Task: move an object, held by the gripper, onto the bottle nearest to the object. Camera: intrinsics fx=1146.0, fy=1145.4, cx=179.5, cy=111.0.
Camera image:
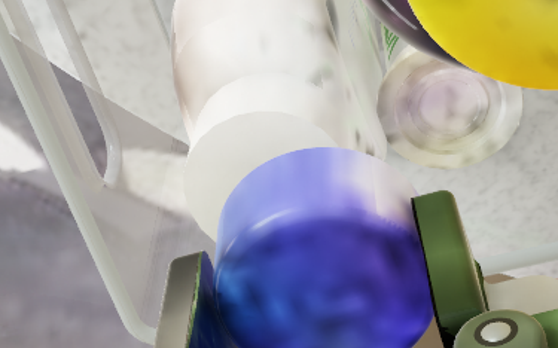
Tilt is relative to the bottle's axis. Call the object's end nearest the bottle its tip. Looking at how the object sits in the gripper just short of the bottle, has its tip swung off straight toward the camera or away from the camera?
Its tip has swung 5° toward the camera.

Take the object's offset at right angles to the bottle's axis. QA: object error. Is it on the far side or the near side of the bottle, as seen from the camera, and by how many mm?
Near side, 8.5 mm

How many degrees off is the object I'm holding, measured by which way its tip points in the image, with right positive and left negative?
-2°

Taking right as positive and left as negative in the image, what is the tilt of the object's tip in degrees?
-2°

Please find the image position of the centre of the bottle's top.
(268, 188)

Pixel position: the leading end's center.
(322, 236)

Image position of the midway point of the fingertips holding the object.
(325, 262)

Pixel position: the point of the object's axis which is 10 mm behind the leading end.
(325, 273)

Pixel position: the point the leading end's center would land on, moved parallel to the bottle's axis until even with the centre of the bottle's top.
(320, 154)

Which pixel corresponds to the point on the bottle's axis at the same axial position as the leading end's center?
(263, 272)
